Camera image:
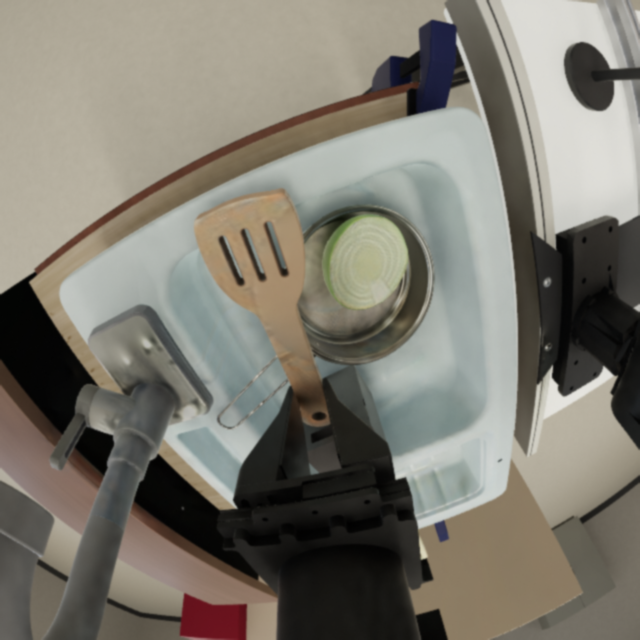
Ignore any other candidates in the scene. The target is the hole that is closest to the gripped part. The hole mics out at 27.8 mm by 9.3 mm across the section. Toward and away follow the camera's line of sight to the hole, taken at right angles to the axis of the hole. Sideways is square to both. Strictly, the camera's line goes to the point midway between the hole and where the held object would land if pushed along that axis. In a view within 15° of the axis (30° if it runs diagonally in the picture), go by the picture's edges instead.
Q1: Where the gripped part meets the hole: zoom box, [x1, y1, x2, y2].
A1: [220, 360, 370, 510]
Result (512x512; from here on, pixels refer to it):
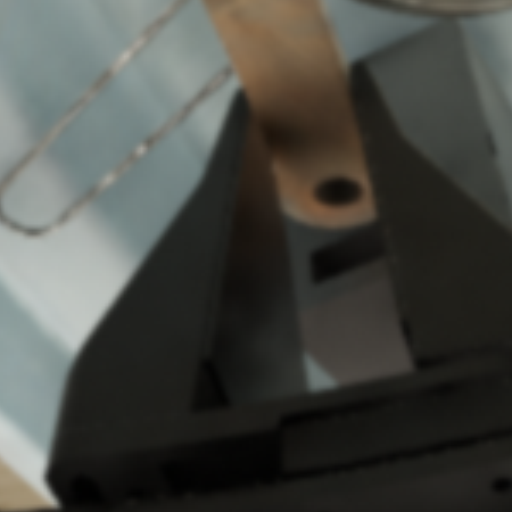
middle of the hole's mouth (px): [370, 244]
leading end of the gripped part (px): [352, 212]
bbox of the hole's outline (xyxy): [309, 201, 435, 285]
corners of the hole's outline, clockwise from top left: [309, 252], [429, 201], [435, 234], [312, 285]
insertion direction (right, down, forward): [0.47, 0.76, 0.45]
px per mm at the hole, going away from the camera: 3.4
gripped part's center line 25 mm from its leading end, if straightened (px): [291, 135]
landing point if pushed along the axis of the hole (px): [365, 228]

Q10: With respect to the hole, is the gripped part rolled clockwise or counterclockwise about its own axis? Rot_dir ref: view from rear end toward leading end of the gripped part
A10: clockwise

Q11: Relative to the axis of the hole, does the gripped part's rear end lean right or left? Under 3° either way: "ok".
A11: right

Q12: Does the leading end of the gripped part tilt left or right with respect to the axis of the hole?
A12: left

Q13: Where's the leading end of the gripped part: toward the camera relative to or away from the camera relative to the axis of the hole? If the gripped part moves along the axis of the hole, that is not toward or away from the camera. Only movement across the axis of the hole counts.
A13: away

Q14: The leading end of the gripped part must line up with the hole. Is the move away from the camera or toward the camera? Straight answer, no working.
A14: toward

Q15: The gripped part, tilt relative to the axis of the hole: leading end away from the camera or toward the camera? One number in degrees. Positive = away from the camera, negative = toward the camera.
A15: +15
